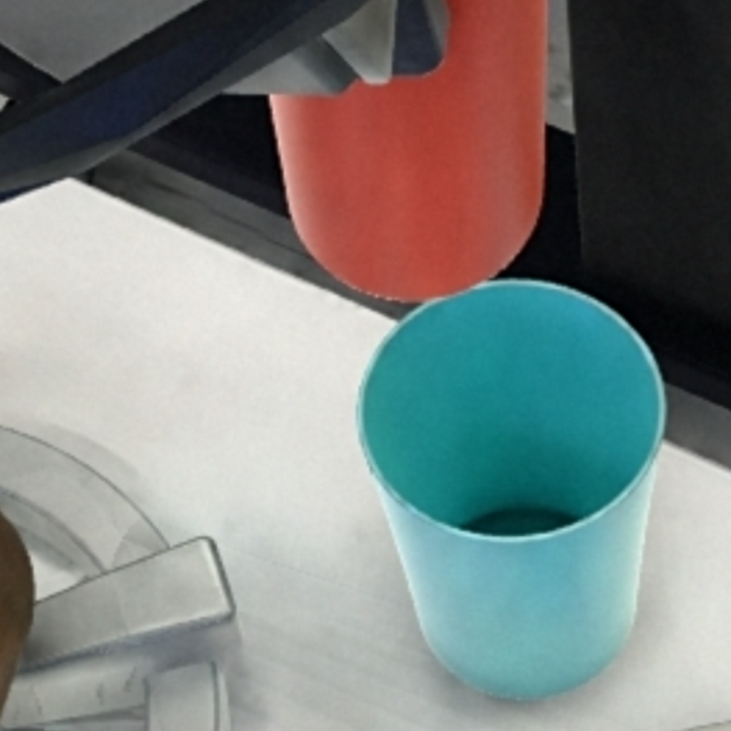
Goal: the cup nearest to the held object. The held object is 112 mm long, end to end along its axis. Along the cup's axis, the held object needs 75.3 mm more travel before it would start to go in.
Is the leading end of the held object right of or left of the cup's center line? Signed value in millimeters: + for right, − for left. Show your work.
Lower end at (415, 190), cup at (509, 406)
Gap along the axis ≈ 75.3 mm
Pushed straight in, it lands at (448, 468)
Its miss has a component of 66.5 px left
Scale that way ≈ 6.36 px/mm
Offset = 66.5 / 6.36 = 10.5 mm
Final answer: -10.5

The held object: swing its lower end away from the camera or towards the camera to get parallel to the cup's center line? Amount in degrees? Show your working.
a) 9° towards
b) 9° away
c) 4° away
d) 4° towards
If it were straight, the held object would be seen about 36° from end-on
It's seen about 27° from end-on
Its top leans 36 - 27 = 9° towards the camera, so its lower end points away from the camera
Final answer: a

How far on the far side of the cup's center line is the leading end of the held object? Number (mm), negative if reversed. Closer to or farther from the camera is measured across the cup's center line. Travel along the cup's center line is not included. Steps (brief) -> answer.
Lower end at (415, 190), cup at (509, 406)
Gap along the axis ≈ 75.3 mm
Pushed straight in, it lands at (448, 468)
Its miss has a component of 56.7 px towards the camera
Scale that way ≈ 5.46 px/mm
Offset = 56.7 / 5.46 = 10.4 mm
Final answer: -10.4

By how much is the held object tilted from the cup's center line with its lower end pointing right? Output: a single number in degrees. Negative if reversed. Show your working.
Lower end at (415, 190)
20 mm back along its center line: (409, 120)
If it were straight, that would be at (404, 100)
The difference has a component of 3.6 px right
At about 7.78 px/mm, that's 3.6 / 7.78 = 0.5 mm
Its top leans asin(0.5 / 20) = 1° that way, so its lower end points left
Final answer: -1

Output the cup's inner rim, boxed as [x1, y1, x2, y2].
[363, 283, 659, 536]

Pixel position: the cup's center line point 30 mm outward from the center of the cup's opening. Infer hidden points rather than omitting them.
(500, 302)

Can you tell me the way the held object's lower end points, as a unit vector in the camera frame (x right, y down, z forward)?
[0.12, 0.44, 0.89]

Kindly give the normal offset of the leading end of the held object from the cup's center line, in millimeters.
14.7
